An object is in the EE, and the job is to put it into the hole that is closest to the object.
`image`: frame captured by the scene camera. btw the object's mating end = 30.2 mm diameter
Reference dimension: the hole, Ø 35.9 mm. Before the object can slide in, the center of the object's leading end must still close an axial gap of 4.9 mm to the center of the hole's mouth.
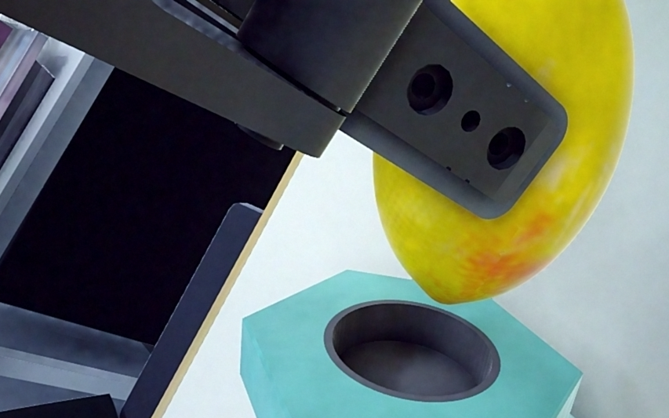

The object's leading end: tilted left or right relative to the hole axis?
Left
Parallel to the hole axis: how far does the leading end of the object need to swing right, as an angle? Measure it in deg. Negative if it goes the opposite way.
6
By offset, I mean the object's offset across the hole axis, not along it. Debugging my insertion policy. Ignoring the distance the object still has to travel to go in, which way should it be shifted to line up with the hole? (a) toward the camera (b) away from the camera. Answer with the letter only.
a
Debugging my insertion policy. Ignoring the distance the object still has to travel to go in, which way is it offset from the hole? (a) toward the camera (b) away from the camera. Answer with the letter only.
b
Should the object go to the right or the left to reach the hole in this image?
The left
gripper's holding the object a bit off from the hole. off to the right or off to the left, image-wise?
to the right
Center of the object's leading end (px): [441, 301]
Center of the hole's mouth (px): [411, 343]
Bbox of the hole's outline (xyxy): [332, 303, 492, 396]
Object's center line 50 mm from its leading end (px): [509, 91]
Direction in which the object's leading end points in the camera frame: [-0.23, 0.89, 0.39]
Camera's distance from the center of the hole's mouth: 12.2 cm
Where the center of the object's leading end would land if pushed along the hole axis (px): [437, 319]
